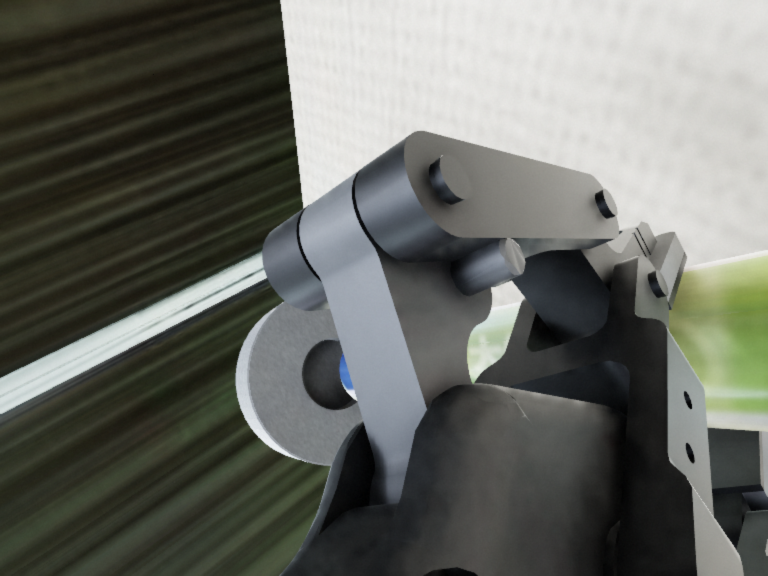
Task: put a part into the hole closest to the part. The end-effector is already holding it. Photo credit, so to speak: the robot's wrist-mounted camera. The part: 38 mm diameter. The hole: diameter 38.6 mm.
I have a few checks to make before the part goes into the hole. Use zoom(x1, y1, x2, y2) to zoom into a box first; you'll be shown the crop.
zoom(260, 220, 580, 540)
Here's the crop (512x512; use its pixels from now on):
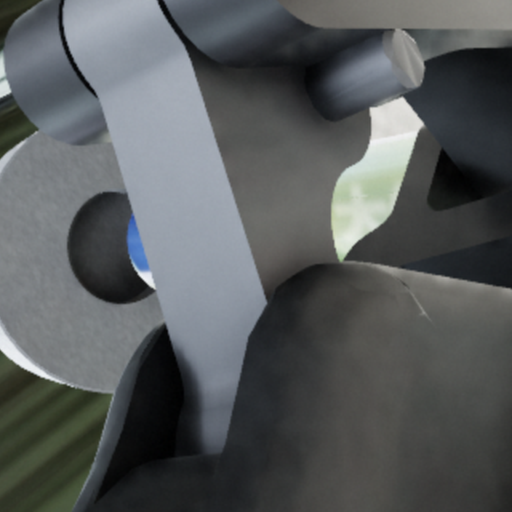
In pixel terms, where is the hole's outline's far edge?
(174, 237)
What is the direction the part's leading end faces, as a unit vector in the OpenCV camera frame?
[-0.44, 0.16, 0.88]
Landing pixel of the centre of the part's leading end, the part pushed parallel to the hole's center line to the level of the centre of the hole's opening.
(171, 239)
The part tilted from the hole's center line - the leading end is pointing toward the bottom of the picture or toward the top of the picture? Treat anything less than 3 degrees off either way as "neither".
neither
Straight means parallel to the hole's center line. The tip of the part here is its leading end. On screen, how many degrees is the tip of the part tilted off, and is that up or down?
2°, up
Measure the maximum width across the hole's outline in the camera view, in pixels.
116
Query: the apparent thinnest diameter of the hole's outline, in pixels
108
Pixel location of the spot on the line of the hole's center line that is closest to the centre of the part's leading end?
(127, 244)
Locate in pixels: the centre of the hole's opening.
(122, 245)
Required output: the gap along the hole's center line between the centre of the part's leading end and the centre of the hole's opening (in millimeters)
5.0
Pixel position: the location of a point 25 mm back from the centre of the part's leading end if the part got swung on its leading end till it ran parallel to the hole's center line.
(209, 233)
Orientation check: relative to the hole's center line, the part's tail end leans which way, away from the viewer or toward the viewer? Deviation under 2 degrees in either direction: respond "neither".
neither
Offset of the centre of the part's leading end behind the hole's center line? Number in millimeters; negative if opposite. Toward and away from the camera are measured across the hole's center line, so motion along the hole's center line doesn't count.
18.0
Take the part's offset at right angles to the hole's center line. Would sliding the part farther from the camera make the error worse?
Yes
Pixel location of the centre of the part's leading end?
(177, 238)
